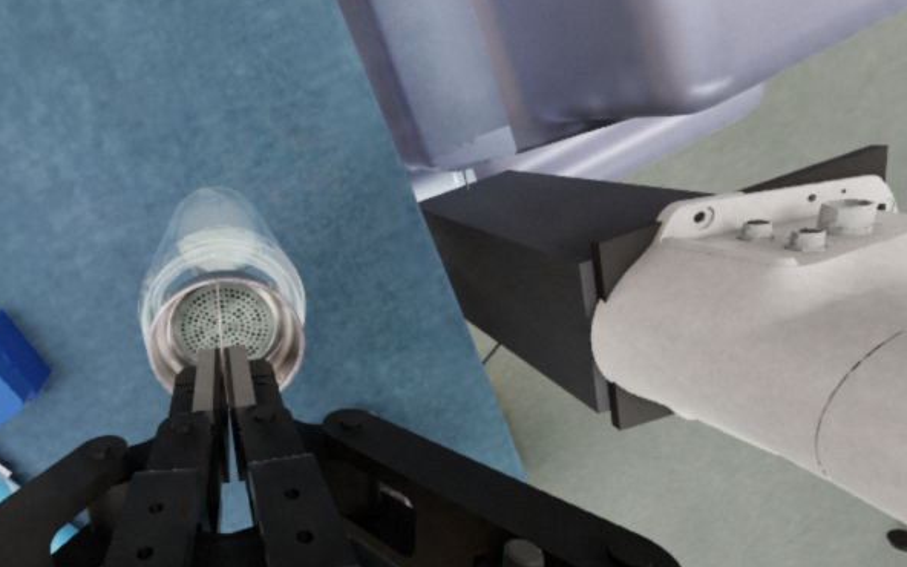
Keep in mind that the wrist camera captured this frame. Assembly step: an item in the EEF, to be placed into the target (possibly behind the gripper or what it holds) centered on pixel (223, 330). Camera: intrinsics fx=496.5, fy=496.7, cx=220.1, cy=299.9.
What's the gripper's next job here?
Swing the item's tail end 8° towards the camera, pivoting on its leading end. Shift the item 3.0 mm away from the camera. Then guide it straight in.
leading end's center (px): (224, 327)
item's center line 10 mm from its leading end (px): (225, 342)
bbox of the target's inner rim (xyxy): [151, 260, 295, 394]
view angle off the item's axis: 30°
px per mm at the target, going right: 2.7
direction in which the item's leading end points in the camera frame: [-0.03, -0.45, 0.89]
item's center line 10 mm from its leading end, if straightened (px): (225, 338)
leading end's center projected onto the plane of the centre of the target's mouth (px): (224, 322)
